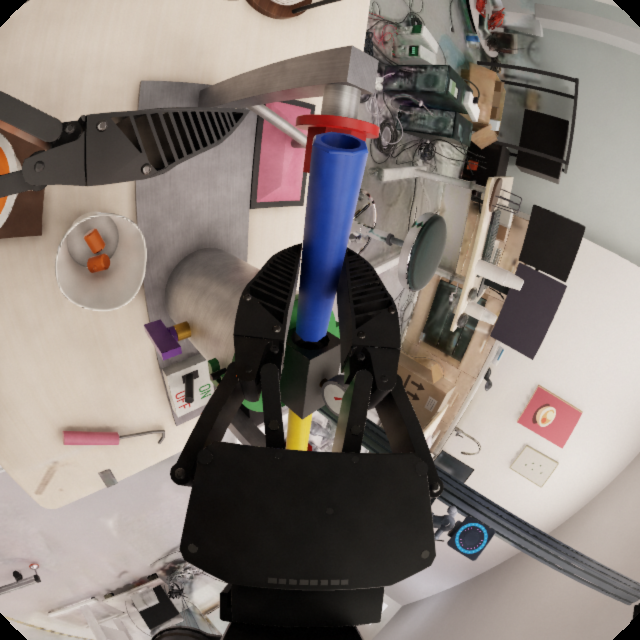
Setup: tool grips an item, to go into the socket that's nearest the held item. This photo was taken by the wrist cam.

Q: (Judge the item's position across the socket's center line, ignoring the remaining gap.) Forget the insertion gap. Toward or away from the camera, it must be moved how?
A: Away from the camera
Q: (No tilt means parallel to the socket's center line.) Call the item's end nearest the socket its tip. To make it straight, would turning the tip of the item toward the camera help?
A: Yes
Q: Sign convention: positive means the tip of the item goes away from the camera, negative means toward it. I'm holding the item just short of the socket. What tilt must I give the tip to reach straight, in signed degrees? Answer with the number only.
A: -25
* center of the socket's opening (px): (310, 338)
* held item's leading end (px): (311, 329)
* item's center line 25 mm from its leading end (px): (314, 309)
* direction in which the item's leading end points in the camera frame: [-0.11, 0.56, 0.82]
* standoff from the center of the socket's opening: 11 mm
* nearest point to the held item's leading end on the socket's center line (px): (311, 326)
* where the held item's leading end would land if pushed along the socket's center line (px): (309, 341)
